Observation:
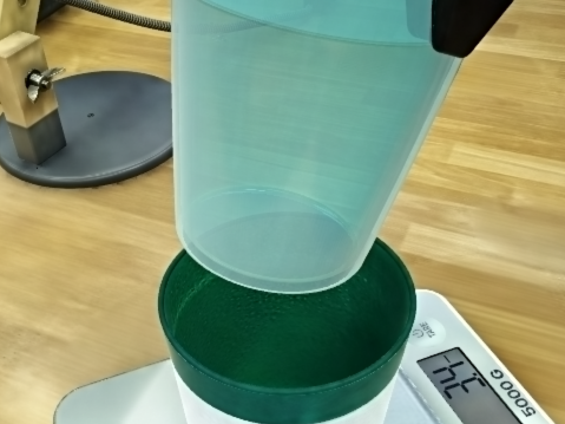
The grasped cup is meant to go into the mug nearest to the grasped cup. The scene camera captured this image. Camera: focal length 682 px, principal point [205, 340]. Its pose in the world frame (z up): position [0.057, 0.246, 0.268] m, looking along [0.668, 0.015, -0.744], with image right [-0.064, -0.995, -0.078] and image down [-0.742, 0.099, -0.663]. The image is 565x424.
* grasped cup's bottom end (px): [269, 238]
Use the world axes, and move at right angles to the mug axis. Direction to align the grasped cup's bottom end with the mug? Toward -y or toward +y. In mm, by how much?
-y, 2.8 mm
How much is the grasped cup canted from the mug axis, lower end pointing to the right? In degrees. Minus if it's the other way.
-11
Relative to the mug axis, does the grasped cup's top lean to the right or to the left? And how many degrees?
right, 11°
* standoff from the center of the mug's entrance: 10.5 mm
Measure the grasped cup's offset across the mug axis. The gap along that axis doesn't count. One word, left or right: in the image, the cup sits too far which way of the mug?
left
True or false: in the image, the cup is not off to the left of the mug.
False
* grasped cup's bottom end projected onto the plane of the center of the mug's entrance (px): [269, 264]
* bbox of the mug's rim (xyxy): [163, 214, 410, 386]
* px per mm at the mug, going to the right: 3.4
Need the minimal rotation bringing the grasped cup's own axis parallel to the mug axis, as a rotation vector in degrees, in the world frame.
[-12, -6, 0]
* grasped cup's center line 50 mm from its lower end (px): [307, 65]
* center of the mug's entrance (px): [284, 290]
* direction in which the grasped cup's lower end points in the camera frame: [-0.12, 0.75, 0.65]
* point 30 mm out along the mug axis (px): [285, 207]
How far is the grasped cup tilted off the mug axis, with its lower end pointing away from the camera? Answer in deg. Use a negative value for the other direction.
-8
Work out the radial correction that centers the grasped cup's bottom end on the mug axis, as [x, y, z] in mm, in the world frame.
[-11.7, -2.8, 0.0]
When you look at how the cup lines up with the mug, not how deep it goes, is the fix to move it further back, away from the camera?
No
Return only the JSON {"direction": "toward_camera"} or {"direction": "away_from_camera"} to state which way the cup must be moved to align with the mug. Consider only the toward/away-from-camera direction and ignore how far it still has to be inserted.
{"direction": "toward_camera"}
